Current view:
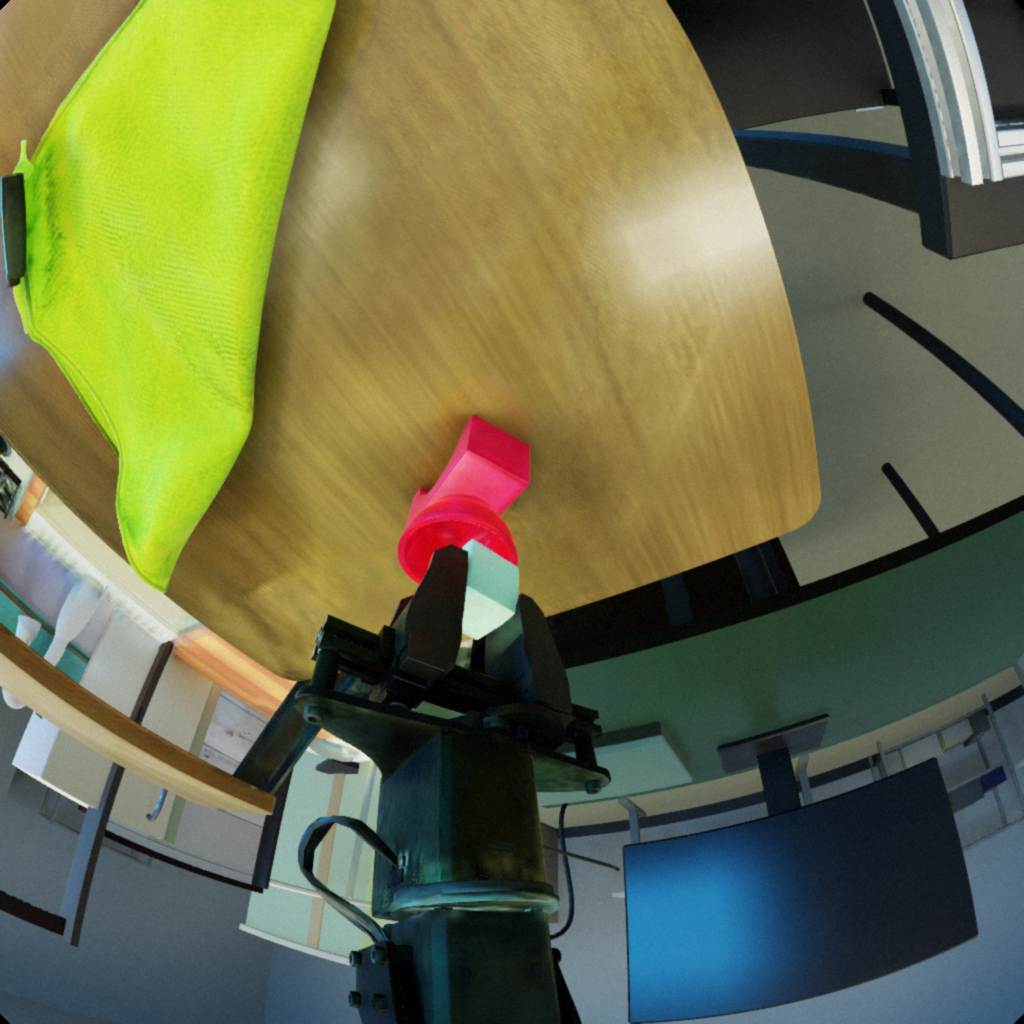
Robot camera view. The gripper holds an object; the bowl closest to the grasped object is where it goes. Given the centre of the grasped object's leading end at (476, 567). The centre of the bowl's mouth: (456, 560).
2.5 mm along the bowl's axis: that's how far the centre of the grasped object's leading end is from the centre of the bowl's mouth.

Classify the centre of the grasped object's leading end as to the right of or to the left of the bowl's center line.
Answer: Right

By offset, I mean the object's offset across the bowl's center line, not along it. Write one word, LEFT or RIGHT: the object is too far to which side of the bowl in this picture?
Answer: RIGHT

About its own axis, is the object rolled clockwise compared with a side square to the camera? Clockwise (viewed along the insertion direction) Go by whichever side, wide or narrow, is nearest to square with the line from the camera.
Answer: Yes

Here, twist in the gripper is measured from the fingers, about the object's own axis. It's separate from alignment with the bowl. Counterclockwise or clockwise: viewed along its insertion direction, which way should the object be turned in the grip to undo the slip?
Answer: It should be turned counterclockwise in the grip.

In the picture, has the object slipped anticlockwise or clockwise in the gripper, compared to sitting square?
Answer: clockwise

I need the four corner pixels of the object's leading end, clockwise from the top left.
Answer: (434, 568), (473, 536), (519, 566), (480, 594)

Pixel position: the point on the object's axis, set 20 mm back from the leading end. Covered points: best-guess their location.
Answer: (472, 608)

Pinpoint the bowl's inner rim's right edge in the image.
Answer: (511, 566)

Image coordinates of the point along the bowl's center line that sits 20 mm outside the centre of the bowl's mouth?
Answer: (451, 601)

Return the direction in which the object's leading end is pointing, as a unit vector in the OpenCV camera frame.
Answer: [0.02, -0.66, 0.75]

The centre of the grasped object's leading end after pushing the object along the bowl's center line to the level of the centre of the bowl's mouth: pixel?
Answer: (477, 562)

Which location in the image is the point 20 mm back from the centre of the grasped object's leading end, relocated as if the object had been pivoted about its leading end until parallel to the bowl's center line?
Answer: (472, 609)

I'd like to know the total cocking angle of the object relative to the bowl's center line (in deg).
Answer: 1°
